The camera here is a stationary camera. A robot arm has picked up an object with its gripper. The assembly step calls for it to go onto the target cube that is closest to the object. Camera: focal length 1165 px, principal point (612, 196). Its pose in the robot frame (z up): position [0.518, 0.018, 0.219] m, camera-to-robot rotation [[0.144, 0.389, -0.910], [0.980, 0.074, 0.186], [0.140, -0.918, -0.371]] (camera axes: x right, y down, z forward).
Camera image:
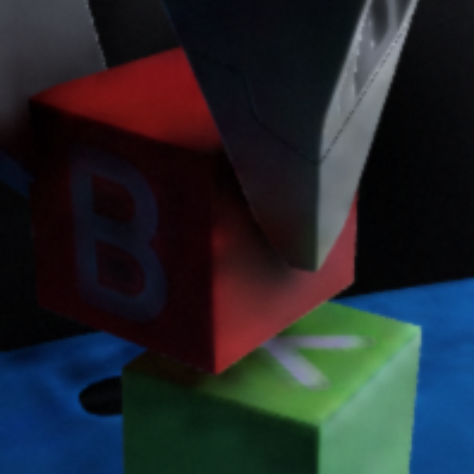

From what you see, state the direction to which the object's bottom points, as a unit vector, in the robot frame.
[-0.04, 0.02, -1.00]
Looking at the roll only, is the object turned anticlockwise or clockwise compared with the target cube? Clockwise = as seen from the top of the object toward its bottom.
clockwise
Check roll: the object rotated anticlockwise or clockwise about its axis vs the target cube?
clockwise
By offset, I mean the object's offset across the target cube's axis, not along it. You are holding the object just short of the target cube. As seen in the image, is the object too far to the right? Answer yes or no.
No
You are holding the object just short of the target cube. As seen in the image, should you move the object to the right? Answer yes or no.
Yes
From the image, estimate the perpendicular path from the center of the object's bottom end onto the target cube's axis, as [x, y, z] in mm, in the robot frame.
[4.2, 11.0, 0.0]
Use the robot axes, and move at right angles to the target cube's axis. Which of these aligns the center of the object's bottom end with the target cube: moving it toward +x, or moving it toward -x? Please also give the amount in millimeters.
4.2 mm +x
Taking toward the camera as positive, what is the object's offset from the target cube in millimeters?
-5.6 mm
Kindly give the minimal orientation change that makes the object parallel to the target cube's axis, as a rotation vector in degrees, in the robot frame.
[-1, -2, 0]
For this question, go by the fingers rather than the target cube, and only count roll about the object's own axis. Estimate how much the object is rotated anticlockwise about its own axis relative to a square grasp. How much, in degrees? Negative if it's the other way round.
-12
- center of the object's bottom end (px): (203, 295)
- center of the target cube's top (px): (281, 344)
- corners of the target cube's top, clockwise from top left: (118, 365), (247, 276), (424, 325), (322, 427)
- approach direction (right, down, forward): [-0.14, 0.92, 0.37]
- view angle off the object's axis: 60°
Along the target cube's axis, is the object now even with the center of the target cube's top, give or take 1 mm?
no
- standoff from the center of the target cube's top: 4.7 mm
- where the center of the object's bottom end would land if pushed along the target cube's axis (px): (203, 325)
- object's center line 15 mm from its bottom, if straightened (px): (204, 195)
